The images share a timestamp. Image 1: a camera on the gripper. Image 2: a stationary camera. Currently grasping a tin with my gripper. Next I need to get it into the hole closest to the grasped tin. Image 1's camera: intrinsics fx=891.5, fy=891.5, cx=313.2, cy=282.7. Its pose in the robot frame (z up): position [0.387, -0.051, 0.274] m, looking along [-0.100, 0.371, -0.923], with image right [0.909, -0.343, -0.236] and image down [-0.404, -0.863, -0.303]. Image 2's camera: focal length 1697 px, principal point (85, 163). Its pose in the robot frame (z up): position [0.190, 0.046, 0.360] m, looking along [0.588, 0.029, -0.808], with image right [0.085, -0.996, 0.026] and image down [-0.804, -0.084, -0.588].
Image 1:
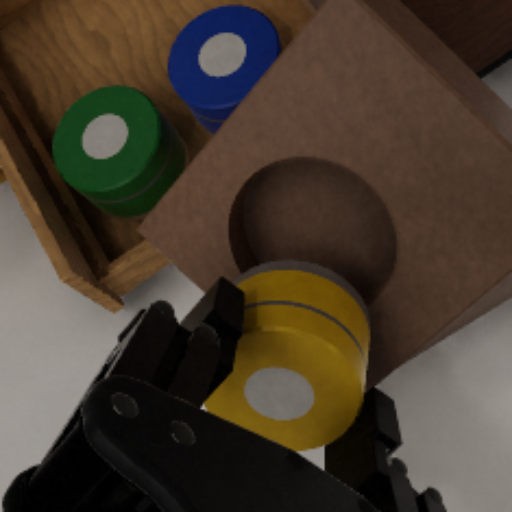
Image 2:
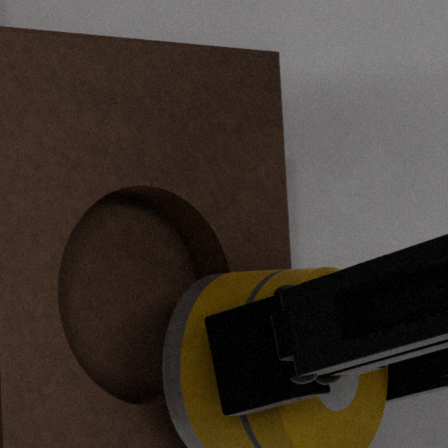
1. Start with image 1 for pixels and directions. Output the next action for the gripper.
Tilt the tin's back end 9 degrees to the left and 9 degrees toward the top of the picture, pivoting on its leading end. Move the tin 18.6 mm toward the top of the picture. Then push it straight in.
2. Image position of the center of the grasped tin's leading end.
(295, 321)
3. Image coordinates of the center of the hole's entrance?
(310, 241)
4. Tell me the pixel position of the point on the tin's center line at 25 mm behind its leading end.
(280, 388)
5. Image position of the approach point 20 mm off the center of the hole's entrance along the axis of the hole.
(286, 274)
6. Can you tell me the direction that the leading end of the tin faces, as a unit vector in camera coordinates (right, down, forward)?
[0.12, -0.57, 0.81]
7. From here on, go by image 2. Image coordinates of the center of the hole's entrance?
(148, 294)
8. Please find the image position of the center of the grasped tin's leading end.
(221, 368)
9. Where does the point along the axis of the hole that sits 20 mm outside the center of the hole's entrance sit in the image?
(212, 288)
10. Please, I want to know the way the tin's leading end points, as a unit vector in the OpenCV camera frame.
[-0.75, 0.08, 0.66]
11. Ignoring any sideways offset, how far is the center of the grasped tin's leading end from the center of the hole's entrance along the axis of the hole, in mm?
8.3 mm
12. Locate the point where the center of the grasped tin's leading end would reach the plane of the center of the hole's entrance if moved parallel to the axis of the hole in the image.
(194, 369)
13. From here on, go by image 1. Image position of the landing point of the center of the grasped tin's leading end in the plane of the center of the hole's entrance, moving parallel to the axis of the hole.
(304, 307)
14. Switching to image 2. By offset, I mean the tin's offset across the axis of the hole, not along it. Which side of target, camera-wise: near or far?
Far.
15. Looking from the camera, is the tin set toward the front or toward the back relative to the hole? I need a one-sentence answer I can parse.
It is set toward the back.
